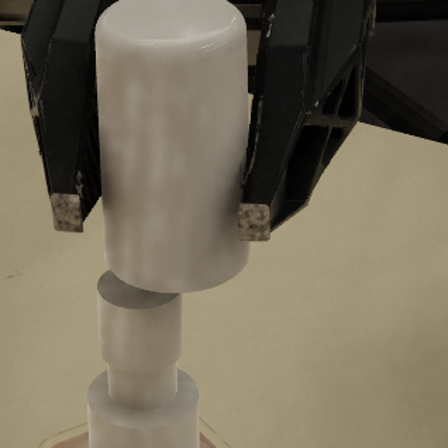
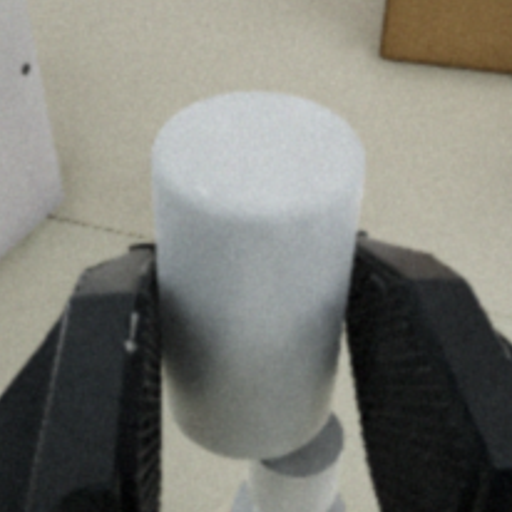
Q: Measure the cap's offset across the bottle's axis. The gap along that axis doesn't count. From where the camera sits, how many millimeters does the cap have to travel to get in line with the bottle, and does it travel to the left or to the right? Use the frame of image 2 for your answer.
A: 7.2 mm, to the right

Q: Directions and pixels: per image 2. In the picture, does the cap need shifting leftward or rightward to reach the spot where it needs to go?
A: It needs shifting rightward.

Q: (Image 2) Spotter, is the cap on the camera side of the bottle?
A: No

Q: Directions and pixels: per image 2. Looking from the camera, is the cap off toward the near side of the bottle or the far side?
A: Far side

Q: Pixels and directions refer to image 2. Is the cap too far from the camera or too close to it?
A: Too far from the camera, by 1.4 mm.
